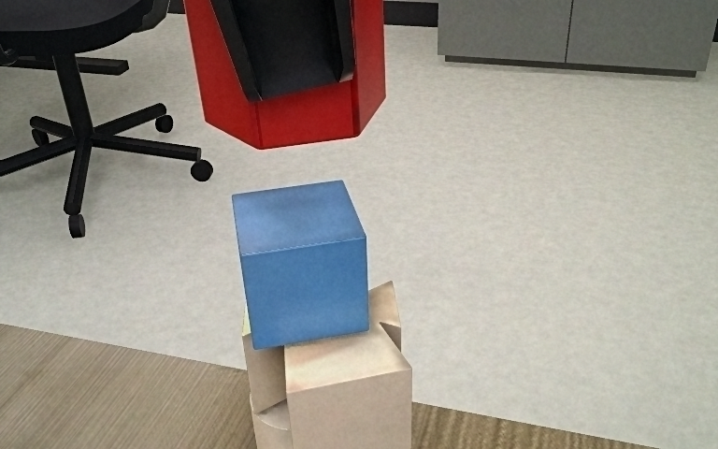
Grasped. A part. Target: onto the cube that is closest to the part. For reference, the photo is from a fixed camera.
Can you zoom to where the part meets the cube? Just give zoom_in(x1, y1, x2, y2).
zoom_in(190, 0, 520, 330)
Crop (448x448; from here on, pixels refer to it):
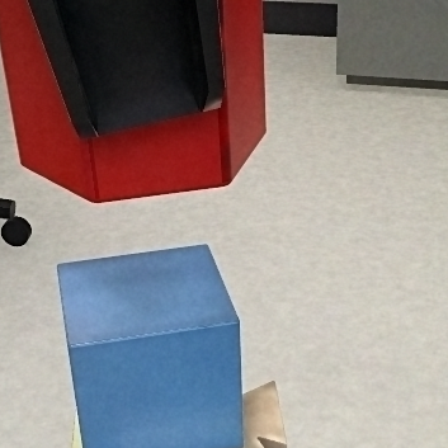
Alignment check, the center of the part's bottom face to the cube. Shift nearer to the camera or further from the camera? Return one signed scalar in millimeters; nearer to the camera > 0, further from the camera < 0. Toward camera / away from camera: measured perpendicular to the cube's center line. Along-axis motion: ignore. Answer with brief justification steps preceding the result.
Leading end at (146, 150), cube at (143, 290)
Gap along the axis ≈ 24.5 mm
Pushed straight on, it lands at (156, 268)
Its miss has a component of 20.7 px further from the camera
Scale that way ≈ 2.66 px/mm
Offset = 20.7 / 2.66 = 7.8 mm
Answer: 7.8
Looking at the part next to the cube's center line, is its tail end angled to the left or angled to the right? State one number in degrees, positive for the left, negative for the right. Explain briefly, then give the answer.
Leading end at (146, 150)
10 mm back along its center line: (140, 97)
If it were straight, that would be at (141, 97)
The difference has a component of 0.8 px to the left
At about 5.74 px/mm, that's 0.8 / 5.74 = 0.1 mm
Its tail end leans asin(0.1 / 10) = 1° that way, so its leading end points to the right
Answer: 1
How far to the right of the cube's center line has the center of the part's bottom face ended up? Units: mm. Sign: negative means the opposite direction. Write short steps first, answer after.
Leading end at (146, 150), cube at (143, 290)
Gap along the axis ≈ 24.5 mm
Pushed straight on, it lands at (156, 268)
Its miss has a component of 15.2 px to the right
Scale that way ≈ 5.28 px/mm
Offset = 15.2 / 5.28 = 2.9 mm
Answer: 2.9
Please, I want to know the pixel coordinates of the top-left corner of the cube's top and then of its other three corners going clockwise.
(54, 262), (208, 241), (242, 320), (66, 346)
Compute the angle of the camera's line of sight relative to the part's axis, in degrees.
67
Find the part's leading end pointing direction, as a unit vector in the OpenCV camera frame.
[0.05, 0.85, 0.53]
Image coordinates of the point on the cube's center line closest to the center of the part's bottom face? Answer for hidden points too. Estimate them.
(131, 169)
